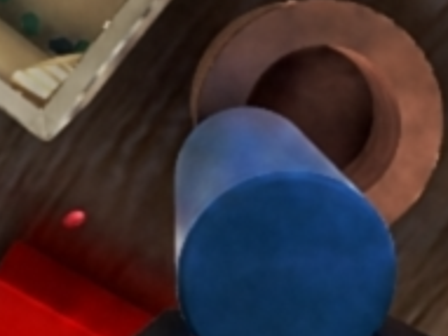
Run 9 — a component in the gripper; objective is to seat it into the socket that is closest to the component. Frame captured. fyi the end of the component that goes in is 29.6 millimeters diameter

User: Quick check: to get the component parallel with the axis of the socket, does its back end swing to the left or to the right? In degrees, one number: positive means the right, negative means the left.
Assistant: 0

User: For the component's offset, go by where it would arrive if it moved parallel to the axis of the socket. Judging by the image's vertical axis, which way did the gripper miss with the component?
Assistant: Down

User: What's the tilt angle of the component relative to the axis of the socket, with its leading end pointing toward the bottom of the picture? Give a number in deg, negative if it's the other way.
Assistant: -1

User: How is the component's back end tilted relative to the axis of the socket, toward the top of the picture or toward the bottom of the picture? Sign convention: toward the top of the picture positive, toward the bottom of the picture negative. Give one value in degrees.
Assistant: -1

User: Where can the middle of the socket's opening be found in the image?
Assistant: x=323, y=127

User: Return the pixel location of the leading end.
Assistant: x=245, y=176

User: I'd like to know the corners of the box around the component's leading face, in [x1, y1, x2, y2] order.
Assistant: [175, 106, 314, 243]

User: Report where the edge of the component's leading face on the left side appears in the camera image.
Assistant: x=174, y=177

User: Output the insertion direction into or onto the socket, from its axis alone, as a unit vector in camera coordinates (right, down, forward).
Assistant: [-0.06, -0.31, 0.95]

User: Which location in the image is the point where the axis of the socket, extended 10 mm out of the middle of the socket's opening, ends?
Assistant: x=333, y=134

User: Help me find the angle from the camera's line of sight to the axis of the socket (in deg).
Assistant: 14

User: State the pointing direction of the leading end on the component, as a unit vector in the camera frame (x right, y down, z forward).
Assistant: [-0.06, -0.32, 0.95]

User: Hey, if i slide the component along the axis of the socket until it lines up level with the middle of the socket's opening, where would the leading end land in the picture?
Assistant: x=244, y=172

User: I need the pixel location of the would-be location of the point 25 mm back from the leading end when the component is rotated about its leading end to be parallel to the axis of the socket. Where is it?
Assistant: x=258, y=207
